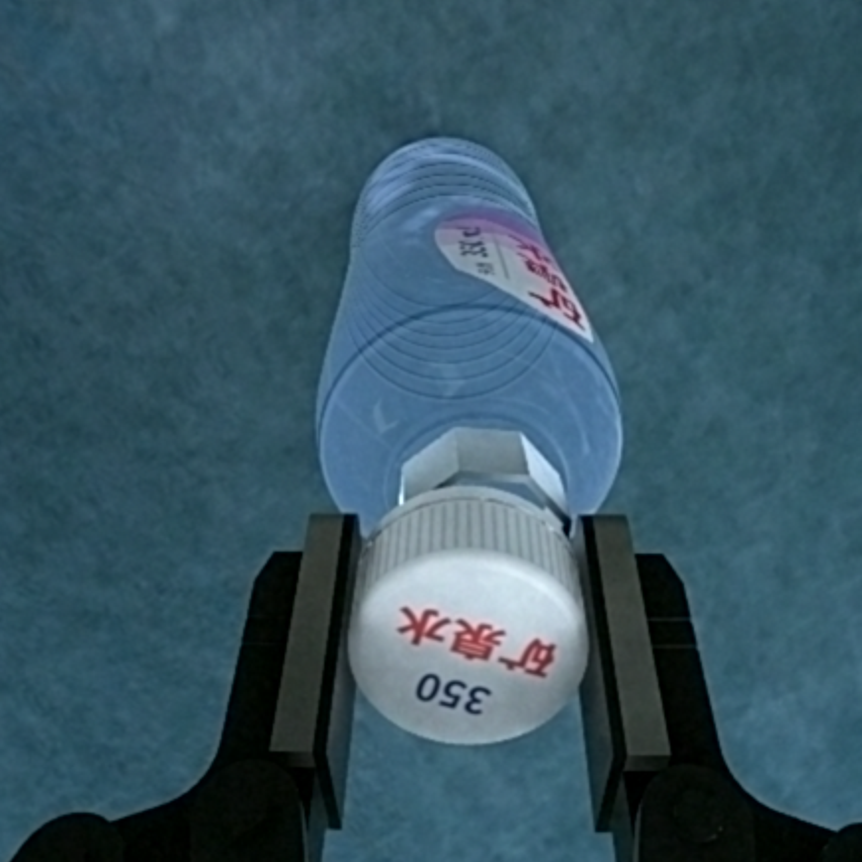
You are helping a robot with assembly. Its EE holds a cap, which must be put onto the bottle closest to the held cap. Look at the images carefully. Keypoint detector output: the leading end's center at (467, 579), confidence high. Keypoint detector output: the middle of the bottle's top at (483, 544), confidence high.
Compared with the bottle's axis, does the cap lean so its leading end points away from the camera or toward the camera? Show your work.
Leading end at (467, 579)
10 mm back along its center line: (467, 623)
If it were straight, that would be at (471, 624)
The difference has a component of 1.7 px toward the camera
At about 5.64 px/mm, that's 1.7 / 5.64 = 0.3 mm
Its rear end leans asin(0.3 / 10) = 2° that way, so its leading end points away from the camera
=> Away
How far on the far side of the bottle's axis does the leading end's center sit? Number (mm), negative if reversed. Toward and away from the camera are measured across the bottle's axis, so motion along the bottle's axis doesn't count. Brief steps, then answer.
Leading end at (467, 579), bottle at (483, 544)
Gap along the axis ≈ 3.8 mm
Pushed straight on, it lands at (465, 563)
Its miss has a component of 16.9 px away from the camera
Scale that way ≈ 5.36 px/mm
Offset = 16.9 / 5.36 = 3.2 mm
=> 3.2
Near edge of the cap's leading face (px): (456, 484)
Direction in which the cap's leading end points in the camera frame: [0.02, -0.39, 0.92]
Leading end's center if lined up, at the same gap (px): (485, 560)
